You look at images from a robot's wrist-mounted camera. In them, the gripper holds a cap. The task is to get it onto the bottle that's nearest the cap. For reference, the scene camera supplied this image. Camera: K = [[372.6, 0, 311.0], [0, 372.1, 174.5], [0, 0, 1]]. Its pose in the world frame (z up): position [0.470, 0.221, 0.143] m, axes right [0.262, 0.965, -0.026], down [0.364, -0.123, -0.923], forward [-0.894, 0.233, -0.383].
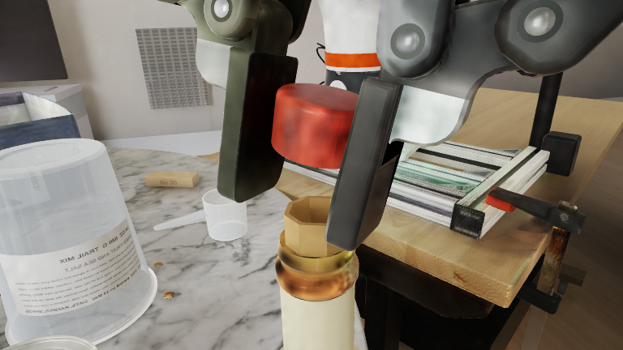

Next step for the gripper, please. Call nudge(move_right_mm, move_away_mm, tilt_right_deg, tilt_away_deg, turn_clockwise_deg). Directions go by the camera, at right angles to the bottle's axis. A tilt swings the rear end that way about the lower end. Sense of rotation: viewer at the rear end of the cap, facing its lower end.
nudge(-0.6, 5.0, -11, 4, 0)

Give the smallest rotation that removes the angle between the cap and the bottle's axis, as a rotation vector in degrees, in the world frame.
[10, -7, 0]

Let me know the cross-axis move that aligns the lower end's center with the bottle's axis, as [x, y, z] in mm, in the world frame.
[-5.0, 0.8, 0.0]

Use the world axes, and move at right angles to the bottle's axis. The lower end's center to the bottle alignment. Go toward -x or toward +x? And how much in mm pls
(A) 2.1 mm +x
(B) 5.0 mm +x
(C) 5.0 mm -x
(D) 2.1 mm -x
C
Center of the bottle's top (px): [316, 209]
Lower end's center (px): [317, 147]
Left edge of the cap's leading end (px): [270, 140]
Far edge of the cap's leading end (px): [317, 131]
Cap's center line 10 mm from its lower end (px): [324, 111]
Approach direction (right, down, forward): [0.03, 0.92, 0.38]
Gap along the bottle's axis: 20.7 mm
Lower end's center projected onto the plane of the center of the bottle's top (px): [319, 217]
